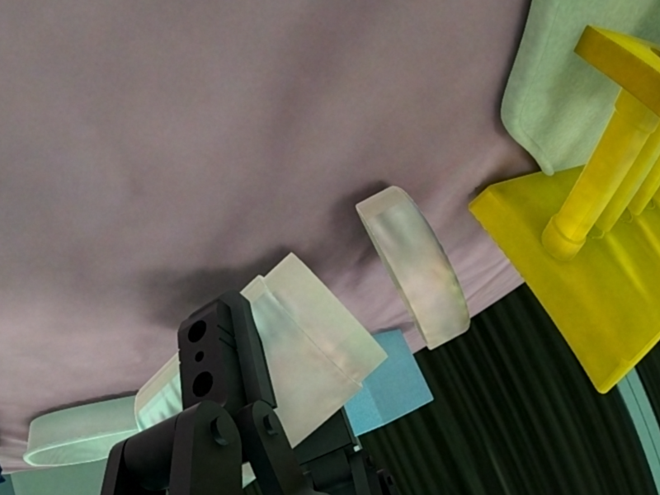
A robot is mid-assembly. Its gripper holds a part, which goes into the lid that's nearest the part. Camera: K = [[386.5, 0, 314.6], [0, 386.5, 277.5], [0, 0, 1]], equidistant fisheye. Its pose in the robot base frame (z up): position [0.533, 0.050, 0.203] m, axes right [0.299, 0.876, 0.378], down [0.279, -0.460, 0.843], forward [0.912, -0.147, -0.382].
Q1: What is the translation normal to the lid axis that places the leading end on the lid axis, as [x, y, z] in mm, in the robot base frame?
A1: [-5.5, 0.0, 1.8]

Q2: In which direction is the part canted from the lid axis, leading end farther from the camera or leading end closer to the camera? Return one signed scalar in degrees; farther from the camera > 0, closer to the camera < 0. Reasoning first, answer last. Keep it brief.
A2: If it were straight, the part would be seen about 97° from end-on
It's seen about 88° from end-on
Its tail end leans 97 - 88 = 9° closer to the camera, so its leading end points farther from the camera
So: 9

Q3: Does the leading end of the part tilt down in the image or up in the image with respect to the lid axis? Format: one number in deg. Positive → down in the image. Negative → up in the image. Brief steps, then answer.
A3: Leading end at (339, 304)
30 mm back along its center line: (272, 365)
If it were straight, that would be at (261, 343)
The difference has a component of 24.5 px down in the image
At about 2.96 px/mm, that's 24.5 / 2.96 = 8.3 mm
Its tail end leans asin(8.3 / 30) = 16° that way, so its leading end points up in the image
So: -16

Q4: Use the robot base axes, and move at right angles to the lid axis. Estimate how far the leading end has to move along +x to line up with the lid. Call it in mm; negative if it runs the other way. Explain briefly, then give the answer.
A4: Move down in the image ≈ 0.1 mm, along [0.30, 0.00, 0.95]
Move farther from the camera ≈ -5.8 mm, along [0.95, 0.00, -0.30]
x: 0.1 × 0.3 + -5.8 × 0.95 = -5.5 mm
So: -5.5
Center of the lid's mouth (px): (392, 277)
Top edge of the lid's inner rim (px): (357, 210)
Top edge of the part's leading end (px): (291, 253)
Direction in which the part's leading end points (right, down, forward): [0.73, -0.68, 0.03]
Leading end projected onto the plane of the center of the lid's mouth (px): (392, 277)
